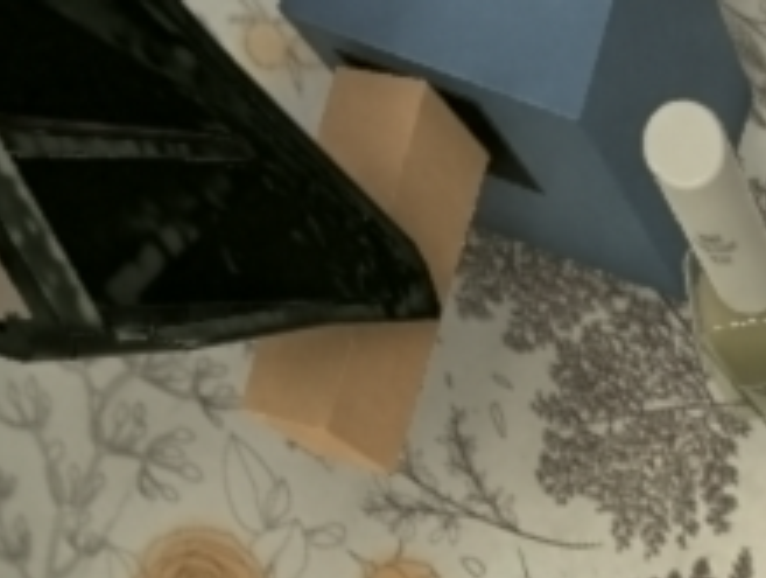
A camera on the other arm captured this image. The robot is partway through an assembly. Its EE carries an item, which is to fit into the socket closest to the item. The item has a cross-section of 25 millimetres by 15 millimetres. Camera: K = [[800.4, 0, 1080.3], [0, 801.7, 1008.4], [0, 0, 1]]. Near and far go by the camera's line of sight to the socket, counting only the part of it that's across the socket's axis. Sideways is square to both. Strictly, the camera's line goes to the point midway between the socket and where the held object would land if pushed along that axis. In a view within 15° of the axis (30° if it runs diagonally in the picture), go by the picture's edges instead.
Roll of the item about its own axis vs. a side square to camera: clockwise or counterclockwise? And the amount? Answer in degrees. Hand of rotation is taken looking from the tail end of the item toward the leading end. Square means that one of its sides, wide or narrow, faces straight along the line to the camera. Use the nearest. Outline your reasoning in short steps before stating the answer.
Across its leading end, its midline runs from [379, 72] to [448, 147]
Square to the camera, that would run from [371, 75] to [456, 145]
So it's rolled about 32° clockwise
Answer: Clockwise, 32°
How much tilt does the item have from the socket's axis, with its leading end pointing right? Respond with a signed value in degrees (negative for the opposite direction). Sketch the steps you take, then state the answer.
Leading end at [415, 111]
50 mm back along its center line: [351, 334]
If it were straight, that would be at [354, 338]
The difference has a component of 4.3 px left
At about 6.87 px/mm, that's 4.3 / 6.87 = 0.6 mm
Its tail end leans asin(0.6 / 50) = 1° that way, so its leading end points right
Answer: 1
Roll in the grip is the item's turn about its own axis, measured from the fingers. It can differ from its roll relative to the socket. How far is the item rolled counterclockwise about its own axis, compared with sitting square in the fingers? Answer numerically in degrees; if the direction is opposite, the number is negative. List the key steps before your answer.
Across its leading end, its midline runs from [379, 72] to [448, 147]
Square in the fingers, that would run from [380, 72] to [447, 147]
So it's rolled about 1° counterclockwise
Answer: 1
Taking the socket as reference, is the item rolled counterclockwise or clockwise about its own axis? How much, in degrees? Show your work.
Across its leading end, its midline runs from [379, 72] to [448, 147]
Matched to the socket, that would run from [385, 73] to [442, 146]
So it's rolled about 11° counterclockwise
Answer: Counterclockwise, 11°
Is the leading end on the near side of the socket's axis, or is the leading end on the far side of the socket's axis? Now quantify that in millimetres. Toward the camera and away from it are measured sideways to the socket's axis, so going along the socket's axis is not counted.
Near side, 0.8 mm
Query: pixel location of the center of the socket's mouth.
[445, 126]
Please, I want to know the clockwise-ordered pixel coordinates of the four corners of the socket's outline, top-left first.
[342, 54], [474, 103], [537, 189], [419, 146]
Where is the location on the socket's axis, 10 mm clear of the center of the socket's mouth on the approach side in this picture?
[433, 171]
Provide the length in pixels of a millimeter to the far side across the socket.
2.1
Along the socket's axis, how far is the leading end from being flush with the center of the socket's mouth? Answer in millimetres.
2.0 mm
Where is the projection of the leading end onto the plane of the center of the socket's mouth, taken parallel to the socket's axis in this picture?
[417, 102]
